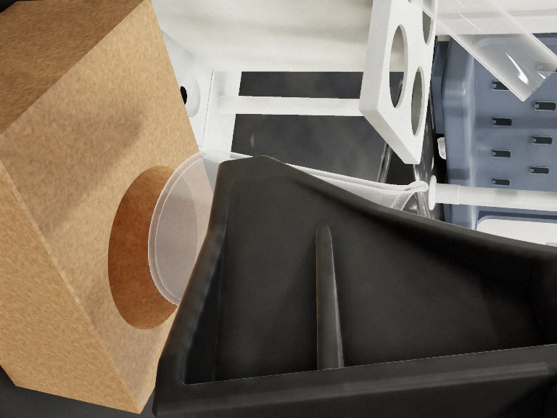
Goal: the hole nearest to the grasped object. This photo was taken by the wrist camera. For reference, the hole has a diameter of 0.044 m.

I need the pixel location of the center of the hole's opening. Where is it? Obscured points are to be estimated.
x=157, y=247
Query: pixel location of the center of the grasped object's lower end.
x=192, y=225
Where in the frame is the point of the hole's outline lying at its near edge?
x=108, y=243
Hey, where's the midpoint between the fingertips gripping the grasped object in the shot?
x=262, y=223
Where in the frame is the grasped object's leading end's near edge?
x=147, y=218
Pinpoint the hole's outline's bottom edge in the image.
x=147, y=329
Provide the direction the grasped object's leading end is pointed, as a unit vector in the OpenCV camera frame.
[-0.88, -0.21, 0.43]
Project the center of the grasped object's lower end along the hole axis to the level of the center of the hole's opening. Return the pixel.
x=170, y=223
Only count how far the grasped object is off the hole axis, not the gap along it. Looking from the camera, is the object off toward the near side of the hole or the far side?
Far side
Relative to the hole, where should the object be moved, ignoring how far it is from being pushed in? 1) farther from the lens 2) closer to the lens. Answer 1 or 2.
2
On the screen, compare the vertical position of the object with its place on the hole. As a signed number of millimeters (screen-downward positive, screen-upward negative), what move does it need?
+7.0 mm
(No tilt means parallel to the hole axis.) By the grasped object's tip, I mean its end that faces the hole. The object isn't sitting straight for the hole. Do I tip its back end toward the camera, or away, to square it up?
Away
